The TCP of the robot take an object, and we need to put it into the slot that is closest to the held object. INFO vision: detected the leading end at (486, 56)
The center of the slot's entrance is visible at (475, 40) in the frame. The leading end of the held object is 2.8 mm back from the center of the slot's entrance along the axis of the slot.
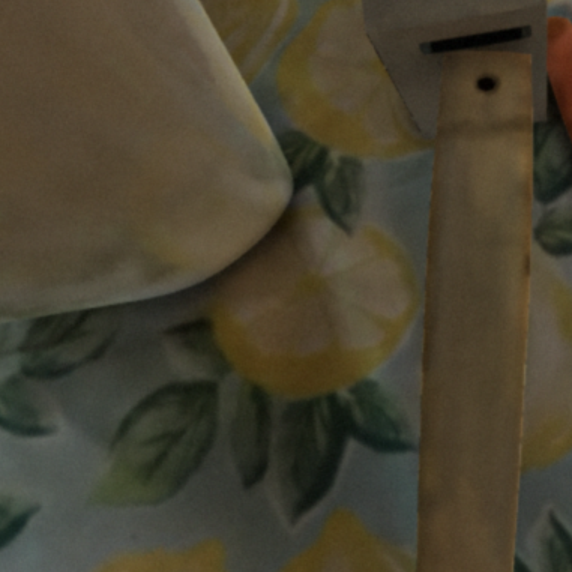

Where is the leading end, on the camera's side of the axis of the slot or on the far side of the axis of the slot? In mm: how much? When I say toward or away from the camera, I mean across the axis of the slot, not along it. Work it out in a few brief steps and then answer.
Leading end at (486, 56), slot at (475, 40)
Gap along the axis ≈ 2.8 mm
Pushed straight in, it lands at (485, 47)
Its miss has a component of 7.9 px away from the camera
Scale that way ≈ 1.43 px/mm
Offset = 7.9 / 1.43 = 5.5 mm
Final answer: Far side, 5.5 mm
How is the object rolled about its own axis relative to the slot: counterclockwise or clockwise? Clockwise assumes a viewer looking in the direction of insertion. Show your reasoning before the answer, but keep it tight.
Across its leading end, its midline runs from (444, 55) to (528, 56)
Matched to the slot, that would run from (445, 57) to (528, 54)
So it's rolled about 5° clockwise
Final answer: Clockwise
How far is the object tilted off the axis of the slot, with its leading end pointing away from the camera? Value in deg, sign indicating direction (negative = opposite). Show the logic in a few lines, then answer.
If it were straight, the object would be seen about 66° from end-on
It's seen about 50° from end-on
Its tail end leans 66 - 50 = 16° towards the camera, so its leading end points away from the camera
Final answer: 16
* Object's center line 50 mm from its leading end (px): (481, 202)
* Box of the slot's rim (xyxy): [428, 28, 522, 52]
